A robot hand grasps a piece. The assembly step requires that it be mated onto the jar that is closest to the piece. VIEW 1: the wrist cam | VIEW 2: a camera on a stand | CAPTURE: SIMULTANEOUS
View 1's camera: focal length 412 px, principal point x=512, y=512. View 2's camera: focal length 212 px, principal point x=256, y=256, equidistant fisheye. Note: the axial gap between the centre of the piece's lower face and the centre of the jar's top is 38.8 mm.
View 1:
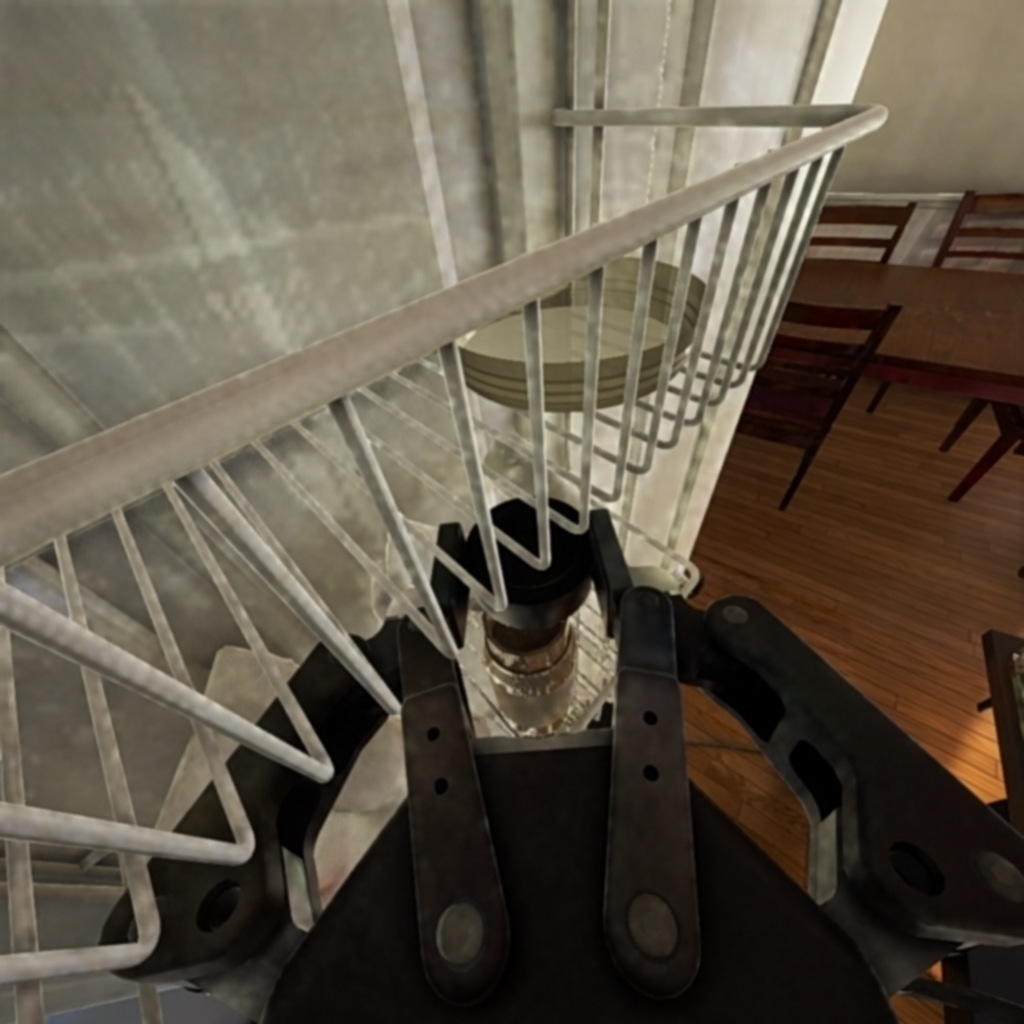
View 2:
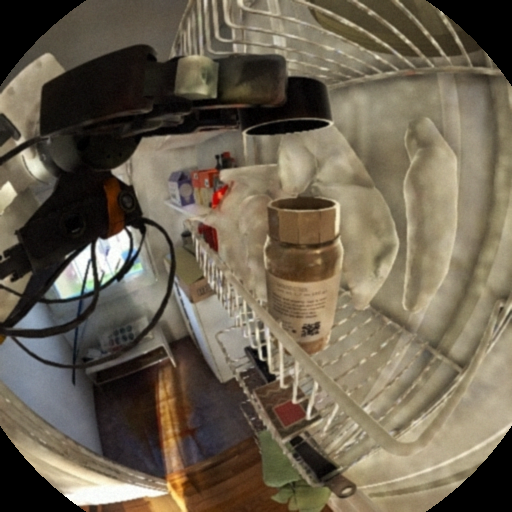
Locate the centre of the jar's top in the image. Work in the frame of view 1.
x=524, y=614
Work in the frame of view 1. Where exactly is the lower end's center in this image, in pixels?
x=531, y=572
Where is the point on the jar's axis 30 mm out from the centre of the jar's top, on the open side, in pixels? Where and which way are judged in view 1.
x=518, y=575
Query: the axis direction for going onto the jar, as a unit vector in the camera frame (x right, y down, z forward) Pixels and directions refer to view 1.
[0.11, 0.69, 0.71]
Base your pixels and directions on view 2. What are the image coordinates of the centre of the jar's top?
x=303, y=202
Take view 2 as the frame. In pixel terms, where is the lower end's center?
x=287, y=128
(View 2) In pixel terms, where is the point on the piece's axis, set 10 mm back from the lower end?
x=284, y=109
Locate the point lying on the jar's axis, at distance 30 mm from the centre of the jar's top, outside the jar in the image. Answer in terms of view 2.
x=301, y=145
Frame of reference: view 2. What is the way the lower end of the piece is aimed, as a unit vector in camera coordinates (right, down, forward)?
[0.15, 0.90, 0.41]
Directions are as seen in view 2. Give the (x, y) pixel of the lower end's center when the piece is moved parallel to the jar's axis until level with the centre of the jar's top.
x=291, y=204
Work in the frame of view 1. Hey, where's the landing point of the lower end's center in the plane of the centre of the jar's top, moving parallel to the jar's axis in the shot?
x=538, y=624
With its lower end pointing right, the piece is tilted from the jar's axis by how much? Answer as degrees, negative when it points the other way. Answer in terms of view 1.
1
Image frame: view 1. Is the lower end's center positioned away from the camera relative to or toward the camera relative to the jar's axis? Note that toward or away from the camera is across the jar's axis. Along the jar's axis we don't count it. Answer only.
Toward
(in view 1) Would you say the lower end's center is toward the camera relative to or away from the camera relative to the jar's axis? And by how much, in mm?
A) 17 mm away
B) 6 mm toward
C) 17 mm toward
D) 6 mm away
B
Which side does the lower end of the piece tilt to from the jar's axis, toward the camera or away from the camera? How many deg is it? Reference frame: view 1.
Away, 4 deg
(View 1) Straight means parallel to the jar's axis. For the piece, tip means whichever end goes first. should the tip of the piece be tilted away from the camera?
no
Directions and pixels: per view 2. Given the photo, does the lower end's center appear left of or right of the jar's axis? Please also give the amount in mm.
Left, 6 mm
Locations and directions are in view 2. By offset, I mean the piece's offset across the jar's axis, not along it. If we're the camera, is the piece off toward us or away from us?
toward us
